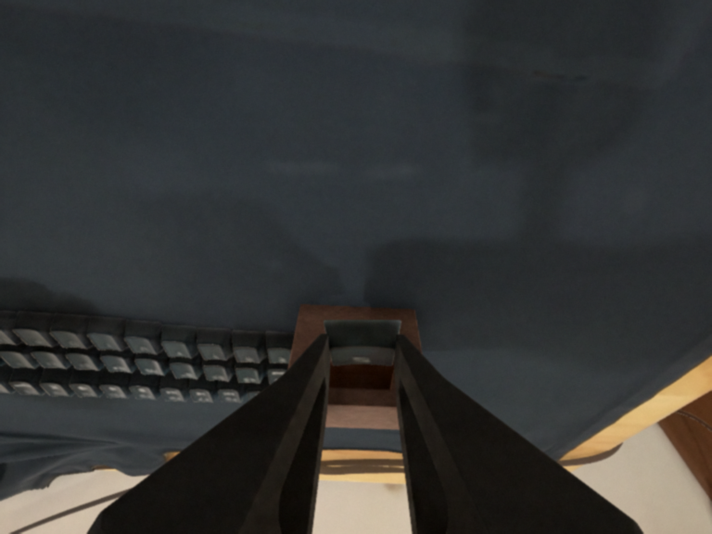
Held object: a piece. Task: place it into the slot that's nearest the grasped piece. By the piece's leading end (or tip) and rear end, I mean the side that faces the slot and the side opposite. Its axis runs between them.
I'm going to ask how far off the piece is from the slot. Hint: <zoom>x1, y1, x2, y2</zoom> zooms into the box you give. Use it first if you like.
<zoom>280, 310, 410, 440</zoom>
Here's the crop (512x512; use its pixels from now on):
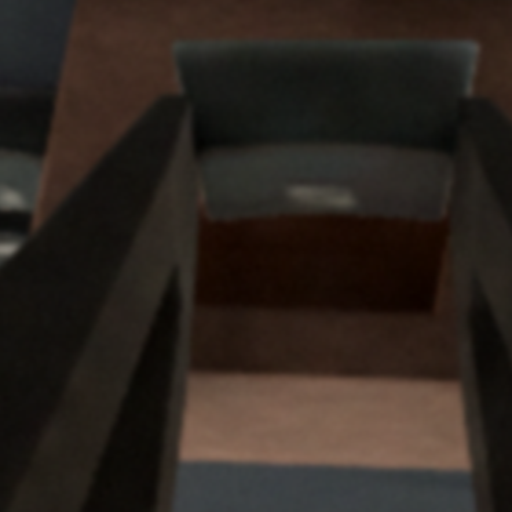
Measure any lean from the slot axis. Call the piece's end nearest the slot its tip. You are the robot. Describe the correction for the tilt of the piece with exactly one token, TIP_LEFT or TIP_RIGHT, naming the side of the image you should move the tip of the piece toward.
TIP_LEFT
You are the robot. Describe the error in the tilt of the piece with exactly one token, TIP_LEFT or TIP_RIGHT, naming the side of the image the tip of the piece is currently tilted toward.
TIP_RIGHT
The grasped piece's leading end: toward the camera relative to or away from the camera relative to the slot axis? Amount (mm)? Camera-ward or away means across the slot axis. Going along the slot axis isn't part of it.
0.5 mm away
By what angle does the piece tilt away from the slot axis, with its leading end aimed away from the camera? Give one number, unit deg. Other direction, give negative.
5
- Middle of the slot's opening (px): x=316, y=253
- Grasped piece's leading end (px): x=324, y=179
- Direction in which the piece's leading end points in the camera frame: [0.01, 0.70, 0.72]
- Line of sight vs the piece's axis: 29°
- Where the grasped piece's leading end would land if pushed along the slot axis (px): x=316, y=249
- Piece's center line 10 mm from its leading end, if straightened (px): x=331, y=118
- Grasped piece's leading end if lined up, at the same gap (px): x=324, y=183
